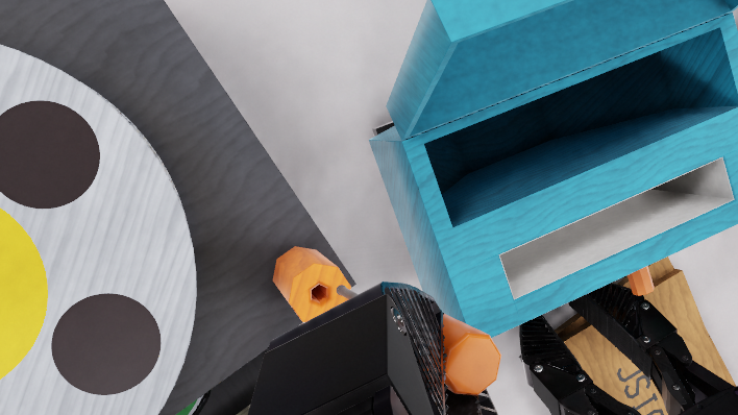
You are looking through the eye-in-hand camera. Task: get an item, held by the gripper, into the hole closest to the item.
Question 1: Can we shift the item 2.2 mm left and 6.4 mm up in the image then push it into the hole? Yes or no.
No. That move goes the wrong way. Swing the item's rear end 5 deg left, pivoting on its leading end. Shift the item 2.2 mm left and 6.4 mm down in the image. Then push it straight in.
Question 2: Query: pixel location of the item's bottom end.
(339, 289)
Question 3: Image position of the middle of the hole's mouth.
(320, 294)
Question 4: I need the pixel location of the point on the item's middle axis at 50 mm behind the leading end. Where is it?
(394, 320)
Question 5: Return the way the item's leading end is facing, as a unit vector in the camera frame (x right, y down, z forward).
[-0.36, -0.08, 0.93]
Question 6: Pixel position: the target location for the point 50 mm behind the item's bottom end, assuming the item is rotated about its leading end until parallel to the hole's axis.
(378, 323)
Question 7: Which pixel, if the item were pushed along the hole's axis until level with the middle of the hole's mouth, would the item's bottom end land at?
(326, 276)
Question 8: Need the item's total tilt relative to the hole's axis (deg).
6 deg
